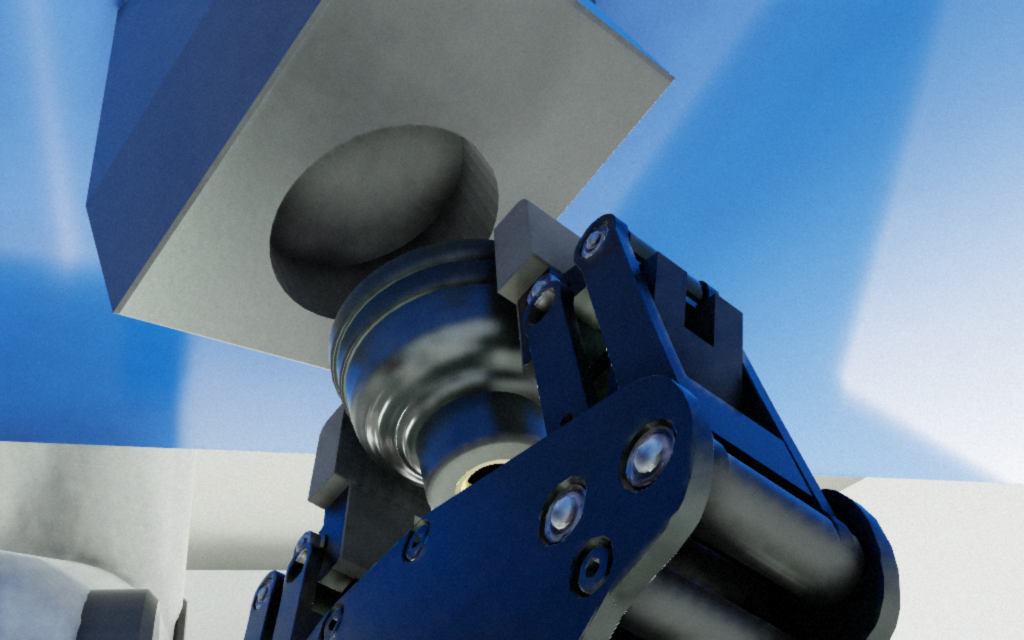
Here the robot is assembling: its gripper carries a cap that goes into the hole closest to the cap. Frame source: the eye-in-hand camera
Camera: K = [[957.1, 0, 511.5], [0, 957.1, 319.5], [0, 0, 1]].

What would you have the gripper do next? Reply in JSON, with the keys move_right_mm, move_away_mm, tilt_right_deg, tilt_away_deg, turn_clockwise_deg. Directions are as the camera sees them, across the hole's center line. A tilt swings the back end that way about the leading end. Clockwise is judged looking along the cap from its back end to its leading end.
{"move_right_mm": -0.5, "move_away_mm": 0.6, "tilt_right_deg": 11, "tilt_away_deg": 8, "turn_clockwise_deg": 0}

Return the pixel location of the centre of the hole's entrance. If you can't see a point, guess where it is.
[389, 230]

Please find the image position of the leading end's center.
[456, 339]

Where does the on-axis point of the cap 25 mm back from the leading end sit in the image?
[486, 453]

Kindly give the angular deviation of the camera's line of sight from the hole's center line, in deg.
43 deg

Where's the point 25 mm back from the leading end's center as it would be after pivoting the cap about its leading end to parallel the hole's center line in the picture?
[522, 451]

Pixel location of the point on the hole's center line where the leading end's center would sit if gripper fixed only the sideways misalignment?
[455, 342]

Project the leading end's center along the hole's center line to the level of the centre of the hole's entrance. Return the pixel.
[390, 226]
